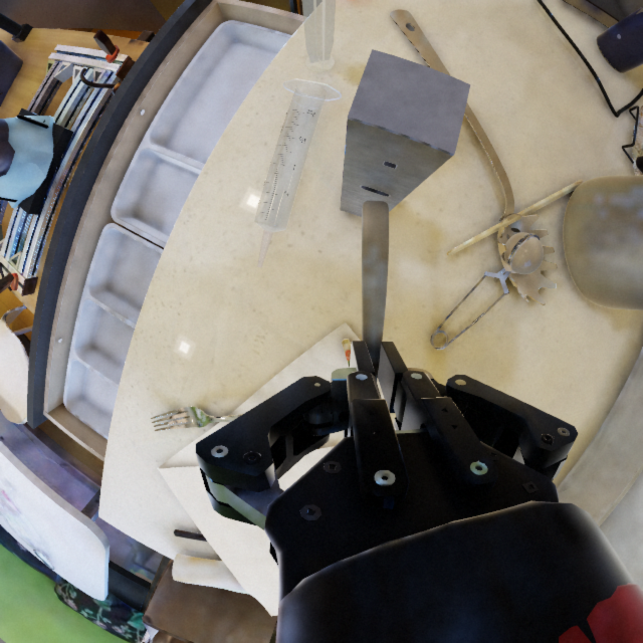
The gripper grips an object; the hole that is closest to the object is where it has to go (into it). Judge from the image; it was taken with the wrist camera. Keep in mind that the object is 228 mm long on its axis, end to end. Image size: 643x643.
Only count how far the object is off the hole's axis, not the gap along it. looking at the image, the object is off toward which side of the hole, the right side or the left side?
the right side
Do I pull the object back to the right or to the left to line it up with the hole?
left
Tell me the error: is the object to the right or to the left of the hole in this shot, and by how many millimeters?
To the right, 1.9 millimeters
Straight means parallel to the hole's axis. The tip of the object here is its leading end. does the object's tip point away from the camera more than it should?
yes
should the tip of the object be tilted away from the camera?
no
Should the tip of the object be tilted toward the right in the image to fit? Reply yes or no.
yes
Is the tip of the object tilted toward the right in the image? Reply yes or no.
no
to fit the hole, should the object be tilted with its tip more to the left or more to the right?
right
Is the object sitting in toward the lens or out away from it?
in
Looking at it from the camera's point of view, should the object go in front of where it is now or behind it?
behind
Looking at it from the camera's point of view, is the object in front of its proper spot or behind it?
front
